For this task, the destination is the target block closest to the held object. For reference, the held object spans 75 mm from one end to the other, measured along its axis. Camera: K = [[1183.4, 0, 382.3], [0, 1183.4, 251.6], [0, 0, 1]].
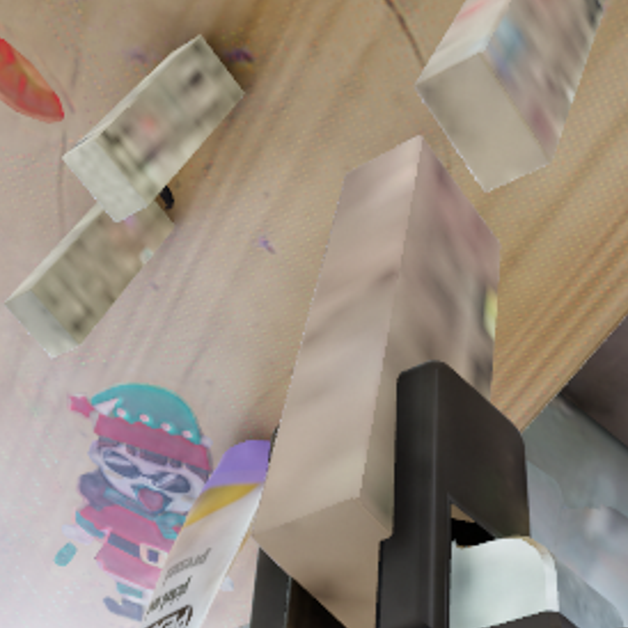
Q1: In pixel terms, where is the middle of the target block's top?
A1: (482, 125)
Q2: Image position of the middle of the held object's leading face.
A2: (424, 209)
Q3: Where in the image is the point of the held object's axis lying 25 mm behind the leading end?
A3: (409, 304)
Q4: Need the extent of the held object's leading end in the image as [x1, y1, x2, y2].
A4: [343, 132, 502, 279]
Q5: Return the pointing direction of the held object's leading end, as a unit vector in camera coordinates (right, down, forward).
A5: [0.12, -0.59, 0.80]
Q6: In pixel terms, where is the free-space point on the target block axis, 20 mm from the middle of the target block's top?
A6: (457, 180)
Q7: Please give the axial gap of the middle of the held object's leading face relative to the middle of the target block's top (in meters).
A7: 0.0272
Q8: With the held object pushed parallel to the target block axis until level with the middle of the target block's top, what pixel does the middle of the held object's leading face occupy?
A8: (461, 132)
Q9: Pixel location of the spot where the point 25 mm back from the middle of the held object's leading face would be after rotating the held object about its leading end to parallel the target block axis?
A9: (382, 296)
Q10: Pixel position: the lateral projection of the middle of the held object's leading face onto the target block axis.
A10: (447, 202)
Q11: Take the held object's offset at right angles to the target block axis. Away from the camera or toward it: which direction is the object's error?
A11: Away from the camera.
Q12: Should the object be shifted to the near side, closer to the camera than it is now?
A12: Yes
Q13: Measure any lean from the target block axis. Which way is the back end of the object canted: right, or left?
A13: It's canted right.
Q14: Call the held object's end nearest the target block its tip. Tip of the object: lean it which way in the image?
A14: Right
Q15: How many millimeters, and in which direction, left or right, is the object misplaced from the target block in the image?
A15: 3.0 mm, left
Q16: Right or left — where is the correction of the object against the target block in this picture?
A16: Right
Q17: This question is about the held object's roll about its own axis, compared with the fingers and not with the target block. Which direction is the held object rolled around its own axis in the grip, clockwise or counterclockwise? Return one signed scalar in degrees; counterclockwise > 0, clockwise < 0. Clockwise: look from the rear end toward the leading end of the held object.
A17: -1
